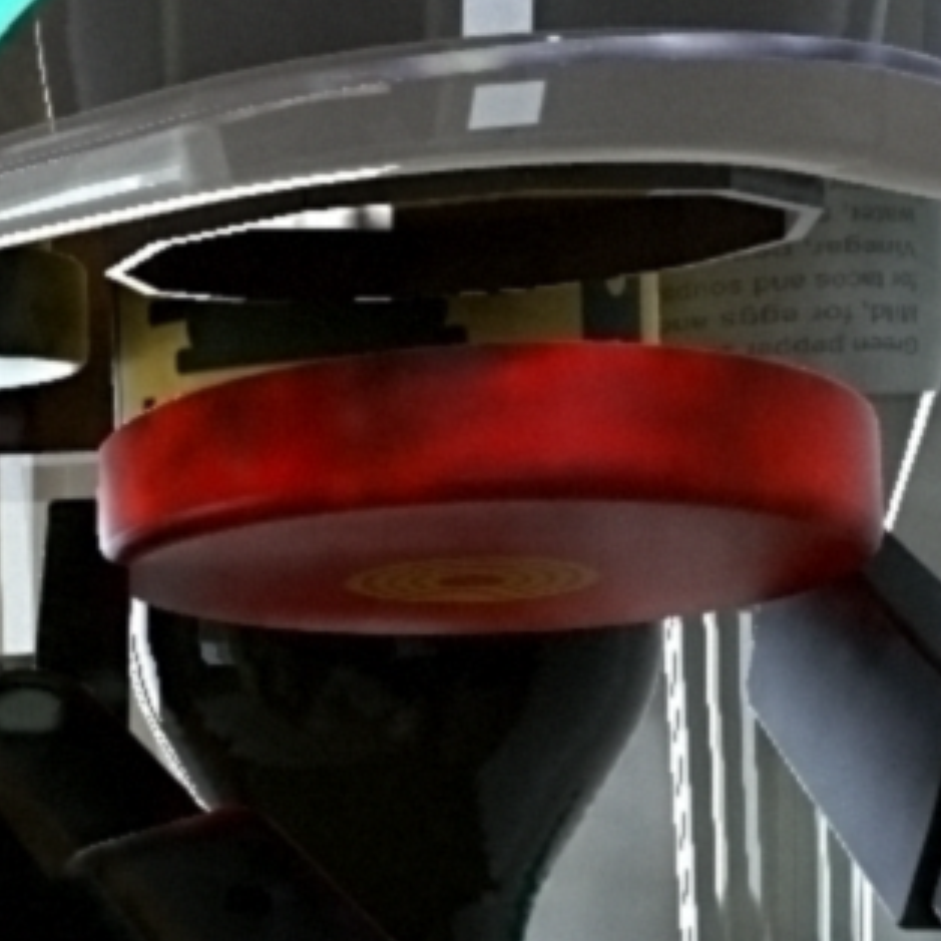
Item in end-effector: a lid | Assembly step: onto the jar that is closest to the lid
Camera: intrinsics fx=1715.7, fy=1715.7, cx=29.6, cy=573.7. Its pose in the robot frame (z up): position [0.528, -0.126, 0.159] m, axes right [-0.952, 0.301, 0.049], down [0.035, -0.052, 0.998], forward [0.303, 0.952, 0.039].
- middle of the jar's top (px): (449, 260)
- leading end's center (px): (466, 456)
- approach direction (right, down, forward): [-0.05, -1.00, -0.04]
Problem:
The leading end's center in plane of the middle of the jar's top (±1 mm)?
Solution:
no
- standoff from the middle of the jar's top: 16.4 mm
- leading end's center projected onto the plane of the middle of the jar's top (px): (459, 266)
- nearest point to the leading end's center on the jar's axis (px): (456, 455)
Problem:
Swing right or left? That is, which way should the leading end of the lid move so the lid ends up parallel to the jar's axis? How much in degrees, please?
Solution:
0.3° left
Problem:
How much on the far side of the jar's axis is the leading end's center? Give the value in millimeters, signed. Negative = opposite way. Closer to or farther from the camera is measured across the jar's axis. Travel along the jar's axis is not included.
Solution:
4.8
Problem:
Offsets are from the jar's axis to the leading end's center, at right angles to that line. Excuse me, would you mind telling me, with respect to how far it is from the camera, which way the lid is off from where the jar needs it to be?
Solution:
Too far from the camera
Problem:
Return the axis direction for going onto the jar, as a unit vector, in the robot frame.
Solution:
[0.00, 0.00, -1.00]
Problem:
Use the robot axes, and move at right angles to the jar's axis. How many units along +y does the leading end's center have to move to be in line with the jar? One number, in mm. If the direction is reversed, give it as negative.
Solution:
-4.8
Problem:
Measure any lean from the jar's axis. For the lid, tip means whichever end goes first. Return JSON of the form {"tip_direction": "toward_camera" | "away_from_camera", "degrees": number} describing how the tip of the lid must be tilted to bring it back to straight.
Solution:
{"tip_direction": "toward_camera", "degrees": 13.4}
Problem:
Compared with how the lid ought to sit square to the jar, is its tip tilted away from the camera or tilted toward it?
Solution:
Away from the camera
